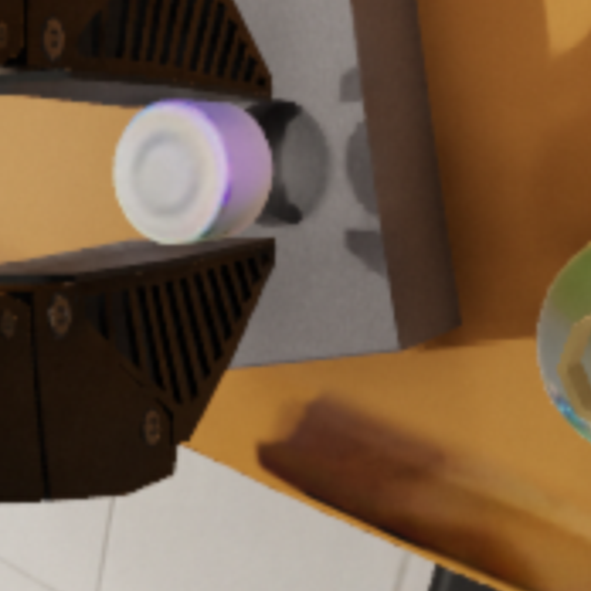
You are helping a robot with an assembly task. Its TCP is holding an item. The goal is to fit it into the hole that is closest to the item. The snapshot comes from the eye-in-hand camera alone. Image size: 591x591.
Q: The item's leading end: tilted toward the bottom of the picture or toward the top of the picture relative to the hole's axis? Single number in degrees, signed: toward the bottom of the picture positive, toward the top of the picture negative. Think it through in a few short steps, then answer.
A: Leading end at (216, 169)
10 mm back along its center line: (185, 171)
If it were straight, that would be at (184, 172)
The difference has a component of 0.9 px toward the top of the picture
At about 6.24 px/mm, that's 0.9 / 6.24 = 0.1 mm
Its tail end leans asin(0.1 / 10) = 1° that way, so its leading end points toward the bottom of the picture
Final answer: 1
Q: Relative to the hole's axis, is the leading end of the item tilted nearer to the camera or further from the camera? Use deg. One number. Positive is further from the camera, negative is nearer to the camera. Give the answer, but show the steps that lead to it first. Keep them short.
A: If it were straight, the item would be seen about 32° from end-on
It's seen about 31° from end-on
Its tail end leans 32 - 31 = 1° nearer to the camera, so its leading end points further from the camera
Final answer: 1
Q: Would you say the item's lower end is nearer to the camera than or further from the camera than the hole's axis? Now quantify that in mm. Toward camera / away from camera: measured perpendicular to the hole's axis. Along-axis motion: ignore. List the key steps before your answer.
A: Leading end at (216, 169), hole at (273, 163)
Gap along the axis ≈ 25.1 mm
Pushed straight in, it lands at (287, 163)
Its miss has a component of 13.3 px nearer to the camera
Scale that way ≈ 4.62 px/mm
Offset = 13.3 / 4.62 = 2.9 mm
Final answer: 2.9 mm nearer
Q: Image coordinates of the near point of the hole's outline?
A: (330, 159)
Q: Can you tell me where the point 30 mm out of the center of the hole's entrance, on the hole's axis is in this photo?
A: (186, 170)
